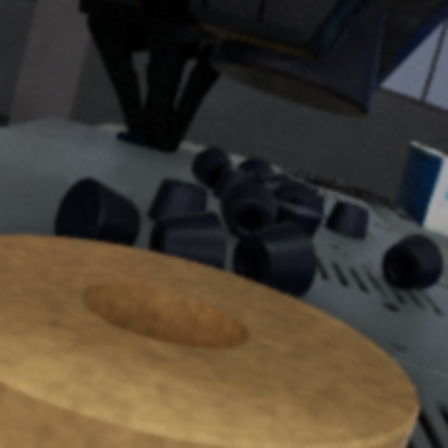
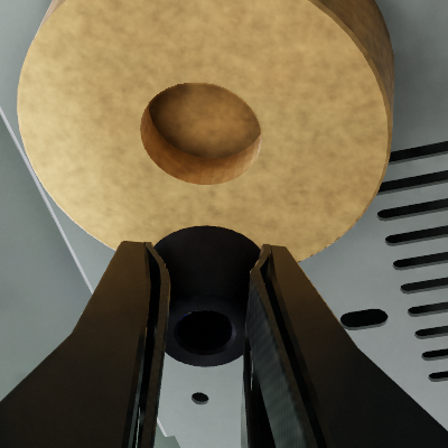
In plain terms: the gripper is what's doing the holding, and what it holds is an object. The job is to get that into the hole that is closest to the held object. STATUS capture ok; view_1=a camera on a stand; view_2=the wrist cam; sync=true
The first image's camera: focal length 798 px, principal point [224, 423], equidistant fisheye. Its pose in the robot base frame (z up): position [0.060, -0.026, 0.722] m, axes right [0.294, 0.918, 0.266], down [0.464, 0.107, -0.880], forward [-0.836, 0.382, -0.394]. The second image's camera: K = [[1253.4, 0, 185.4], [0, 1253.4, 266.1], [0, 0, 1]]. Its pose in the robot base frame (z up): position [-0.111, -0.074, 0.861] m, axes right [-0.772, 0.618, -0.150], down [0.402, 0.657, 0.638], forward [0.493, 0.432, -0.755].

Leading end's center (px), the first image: [288, 90]
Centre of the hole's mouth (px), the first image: [165, 313]
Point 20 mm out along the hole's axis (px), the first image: [212, 141]
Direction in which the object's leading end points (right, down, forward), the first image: [-0.31, 0.91, 0.28]
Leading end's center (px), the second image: [206, 272]
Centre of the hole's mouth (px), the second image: [200, 135]
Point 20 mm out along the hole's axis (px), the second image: [181, 210]
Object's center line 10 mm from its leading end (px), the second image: [205, 319]
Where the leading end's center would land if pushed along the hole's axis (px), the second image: [229, 163]
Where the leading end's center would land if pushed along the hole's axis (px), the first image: [220, 321]

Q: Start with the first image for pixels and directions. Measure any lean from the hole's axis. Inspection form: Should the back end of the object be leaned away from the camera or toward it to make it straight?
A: The back end should be leaned 6.7° toward the camera.

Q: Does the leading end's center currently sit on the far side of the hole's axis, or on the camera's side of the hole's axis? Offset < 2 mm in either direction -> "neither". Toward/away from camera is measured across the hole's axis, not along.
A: Far side

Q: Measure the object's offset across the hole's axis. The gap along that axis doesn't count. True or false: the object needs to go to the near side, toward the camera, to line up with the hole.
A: True

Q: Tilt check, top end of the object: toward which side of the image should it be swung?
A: Left
